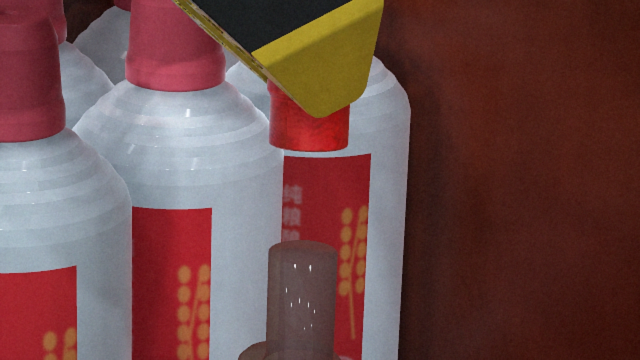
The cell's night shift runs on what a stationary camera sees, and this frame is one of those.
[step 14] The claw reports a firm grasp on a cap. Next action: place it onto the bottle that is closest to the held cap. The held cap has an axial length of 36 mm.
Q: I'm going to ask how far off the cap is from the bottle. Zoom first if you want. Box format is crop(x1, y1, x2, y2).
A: crop(180, 100, 420, 340)
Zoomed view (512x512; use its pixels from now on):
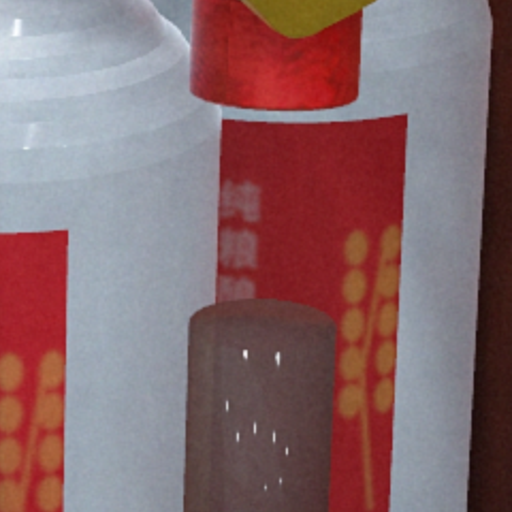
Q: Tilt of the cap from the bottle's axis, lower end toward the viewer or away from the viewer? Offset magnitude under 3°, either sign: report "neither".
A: toward
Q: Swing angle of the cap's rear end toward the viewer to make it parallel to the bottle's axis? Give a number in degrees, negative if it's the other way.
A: +8
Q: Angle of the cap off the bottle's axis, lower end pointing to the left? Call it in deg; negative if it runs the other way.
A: 0
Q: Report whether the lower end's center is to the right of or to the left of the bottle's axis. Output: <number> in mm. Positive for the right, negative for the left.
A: +0.4
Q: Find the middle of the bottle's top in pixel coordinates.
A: (262, 324)
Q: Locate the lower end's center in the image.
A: (273, 97)
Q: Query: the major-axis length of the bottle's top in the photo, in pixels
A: 147 px
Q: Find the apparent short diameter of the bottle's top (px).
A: 53 px
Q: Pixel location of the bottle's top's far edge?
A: (263, 298)
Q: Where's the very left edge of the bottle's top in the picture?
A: (188, 322)
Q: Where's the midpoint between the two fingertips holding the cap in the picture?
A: (315, 3)
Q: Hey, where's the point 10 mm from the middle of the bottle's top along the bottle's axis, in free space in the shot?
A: (265, 249)
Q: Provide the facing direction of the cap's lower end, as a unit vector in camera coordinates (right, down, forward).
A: [-0.04, 0.98, 0.19]
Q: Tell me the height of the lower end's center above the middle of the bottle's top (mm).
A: 29.6 mm
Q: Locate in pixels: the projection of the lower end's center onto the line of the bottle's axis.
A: (270, 98)
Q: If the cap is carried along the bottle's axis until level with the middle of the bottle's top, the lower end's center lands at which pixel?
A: (265, 324)
